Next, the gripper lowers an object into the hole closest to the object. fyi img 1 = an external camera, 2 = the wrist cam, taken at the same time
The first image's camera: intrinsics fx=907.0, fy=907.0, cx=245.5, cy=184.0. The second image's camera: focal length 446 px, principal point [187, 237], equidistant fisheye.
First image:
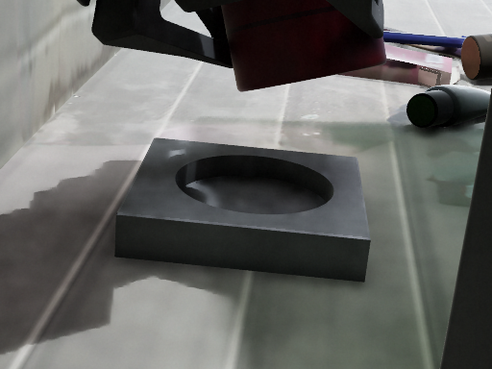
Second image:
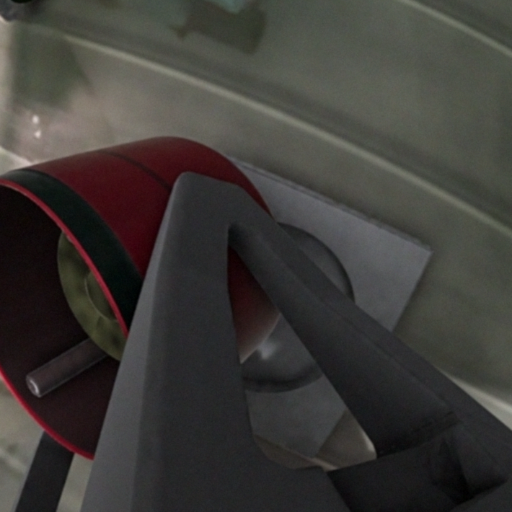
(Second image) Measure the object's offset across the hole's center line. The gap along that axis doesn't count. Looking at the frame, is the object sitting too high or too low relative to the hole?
Too high
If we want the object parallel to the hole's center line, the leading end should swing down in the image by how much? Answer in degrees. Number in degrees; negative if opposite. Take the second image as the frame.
10.2
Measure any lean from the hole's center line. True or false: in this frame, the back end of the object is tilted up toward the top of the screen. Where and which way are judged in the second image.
False
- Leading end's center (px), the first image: [312, 78]
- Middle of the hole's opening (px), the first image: [254, 182]
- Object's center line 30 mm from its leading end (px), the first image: [299, 9]
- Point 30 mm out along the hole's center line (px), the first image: [260, 115]
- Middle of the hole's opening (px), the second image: [263, 312]
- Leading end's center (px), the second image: [181, 254]
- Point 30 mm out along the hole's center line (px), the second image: [246, 342]
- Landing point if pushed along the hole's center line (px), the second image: [219, 233]
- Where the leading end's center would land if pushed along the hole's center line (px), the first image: [302, 165]
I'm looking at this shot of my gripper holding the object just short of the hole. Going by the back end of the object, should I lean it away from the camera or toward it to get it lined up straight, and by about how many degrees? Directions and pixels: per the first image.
Toward the camera, 13.9°
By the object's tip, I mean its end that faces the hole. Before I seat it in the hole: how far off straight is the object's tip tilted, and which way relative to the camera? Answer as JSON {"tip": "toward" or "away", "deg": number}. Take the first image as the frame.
{"tip": "toward", "deg": 13.9}
